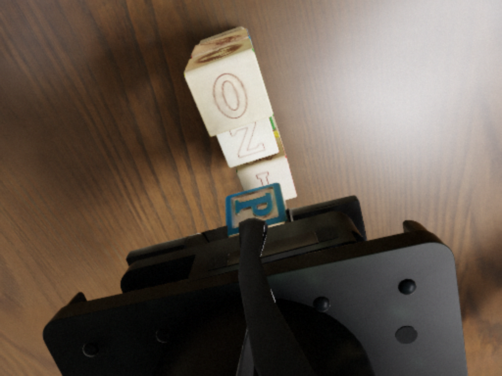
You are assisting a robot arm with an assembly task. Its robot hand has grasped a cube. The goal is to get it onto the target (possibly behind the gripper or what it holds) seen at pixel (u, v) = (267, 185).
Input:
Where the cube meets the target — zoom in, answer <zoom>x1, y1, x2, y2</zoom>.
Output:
<zoom>190, 130, 340, 280</zoom>
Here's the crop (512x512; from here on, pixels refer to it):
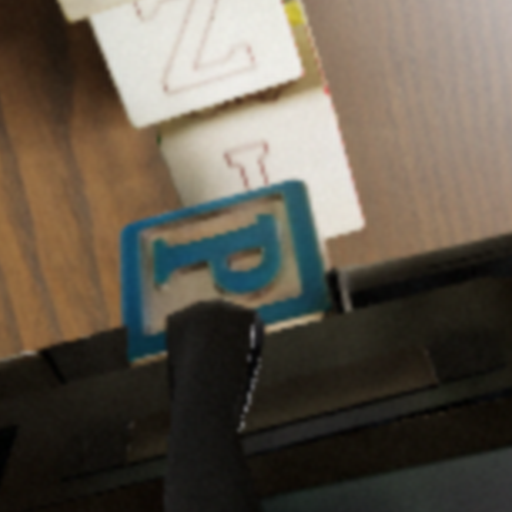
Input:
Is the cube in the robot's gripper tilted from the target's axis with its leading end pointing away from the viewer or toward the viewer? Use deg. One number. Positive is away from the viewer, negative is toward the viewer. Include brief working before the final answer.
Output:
If it were straight, the cube would be seen about 35° from end-on
It's seen about 43° from end-on
Its tail end leans 43 - 35 = 8° away from the viewer, so its leading end points toward the viewer
Answer: -8
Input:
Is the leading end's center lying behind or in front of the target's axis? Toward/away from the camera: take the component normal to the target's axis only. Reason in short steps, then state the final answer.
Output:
Leading end at (236, 267), target at (264, 187)
Gap along the axis ≈ 19.7 mm
Pushed straight on, it lands at (227, 203)
Its miss has a component of 9.4 px away from the viewer
Scale that way ≈ 4.92 px/mm
Offset = 9.4 / 4.92 = 1.9 mm
Answer: behind
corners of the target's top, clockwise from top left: (155, 141), (329, 90), (367, 230), (204, 275)
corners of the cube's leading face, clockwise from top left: (119, 224), (303, 173), (344, 307), (176, 350)
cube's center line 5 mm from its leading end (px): (239, 289)
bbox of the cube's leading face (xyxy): [119, 173, 344, 350]
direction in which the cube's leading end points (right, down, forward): [-0.07, -0.63, 0.77]
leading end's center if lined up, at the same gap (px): (276, 250)
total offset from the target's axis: 7.0 mm
